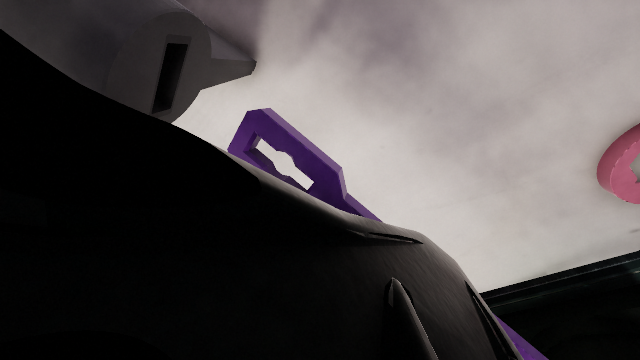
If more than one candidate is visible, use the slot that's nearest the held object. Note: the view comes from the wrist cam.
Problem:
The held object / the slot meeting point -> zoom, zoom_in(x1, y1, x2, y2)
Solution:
zoom_in(40, 0, 350, 310)
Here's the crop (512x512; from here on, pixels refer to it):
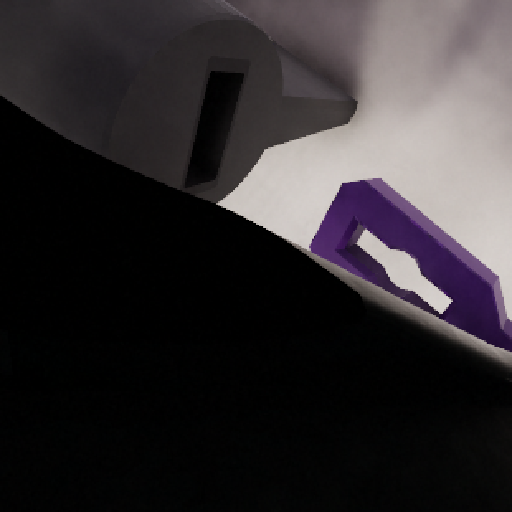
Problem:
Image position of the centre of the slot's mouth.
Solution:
[213, 132]
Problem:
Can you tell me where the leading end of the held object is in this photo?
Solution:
[333, 214]
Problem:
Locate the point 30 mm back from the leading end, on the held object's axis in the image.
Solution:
[462, 320]
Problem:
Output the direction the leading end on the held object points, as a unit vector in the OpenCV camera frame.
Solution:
[-0.77, -0.64, -0.01]
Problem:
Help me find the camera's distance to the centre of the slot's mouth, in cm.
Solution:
8.6 cm
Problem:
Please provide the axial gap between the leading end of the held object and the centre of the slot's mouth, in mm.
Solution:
25.7 mm
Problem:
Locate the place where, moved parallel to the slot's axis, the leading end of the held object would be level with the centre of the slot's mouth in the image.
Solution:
[200, 125]
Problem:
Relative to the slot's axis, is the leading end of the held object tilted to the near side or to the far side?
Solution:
Far side
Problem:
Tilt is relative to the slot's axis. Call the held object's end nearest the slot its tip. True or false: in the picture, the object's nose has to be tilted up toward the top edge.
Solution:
False
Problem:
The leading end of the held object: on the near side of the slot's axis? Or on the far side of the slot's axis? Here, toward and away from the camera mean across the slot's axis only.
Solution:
Near side
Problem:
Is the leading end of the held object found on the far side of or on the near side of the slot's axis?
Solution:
Near side
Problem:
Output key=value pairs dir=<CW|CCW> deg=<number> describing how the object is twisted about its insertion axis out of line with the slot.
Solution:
dir=CW deg=2.2
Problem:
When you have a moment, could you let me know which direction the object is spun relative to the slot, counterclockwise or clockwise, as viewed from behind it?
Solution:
Clockwise
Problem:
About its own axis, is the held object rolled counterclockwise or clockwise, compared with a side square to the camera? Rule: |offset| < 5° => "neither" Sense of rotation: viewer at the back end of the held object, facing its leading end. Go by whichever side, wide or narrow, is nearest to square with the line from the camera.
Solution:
Counterclockwise
